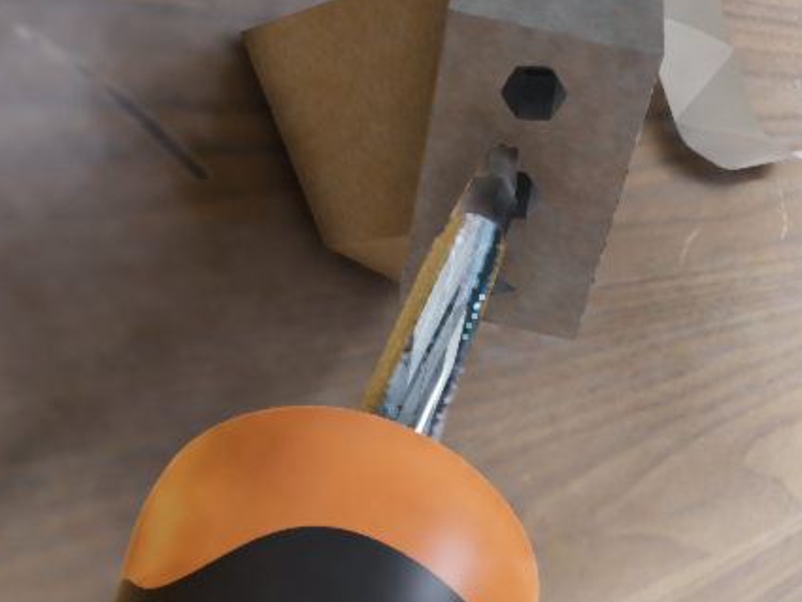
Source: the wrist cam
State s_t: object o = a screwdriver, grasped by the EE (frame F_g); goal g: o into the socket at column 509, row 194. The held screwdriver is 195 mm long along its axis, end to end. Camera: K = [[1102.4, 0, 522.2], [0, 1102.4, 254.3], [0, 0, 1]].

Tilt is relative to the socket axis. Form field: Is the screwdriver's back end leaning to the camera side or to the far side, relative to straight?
The back end leans 3.4° to the camera side.

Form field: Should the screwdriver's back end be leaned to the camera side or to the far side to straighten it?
The back end should be leaned 3.4° to the far side.

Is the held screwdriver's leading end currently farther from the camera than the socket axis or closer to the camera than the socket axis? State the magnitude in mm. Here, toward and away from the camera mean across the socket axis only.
10.1 mm closer

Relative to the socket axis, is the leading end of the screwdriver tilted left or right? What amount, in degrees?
4.7 deg right

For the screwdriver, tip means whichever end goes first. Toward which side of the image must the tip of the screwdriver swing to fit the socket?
Left

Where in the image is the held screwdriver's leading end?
(507, 150)

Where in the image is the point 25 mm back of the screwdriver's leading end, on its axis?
(471, 245)

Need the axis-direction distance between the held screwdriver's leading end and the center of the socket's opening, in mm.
4.3

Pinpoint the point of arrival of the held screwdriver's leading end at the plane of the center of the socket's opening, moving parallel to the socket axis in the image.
(511, 135)

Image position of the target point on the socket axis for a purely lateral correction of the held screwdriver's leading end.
(506, 211)
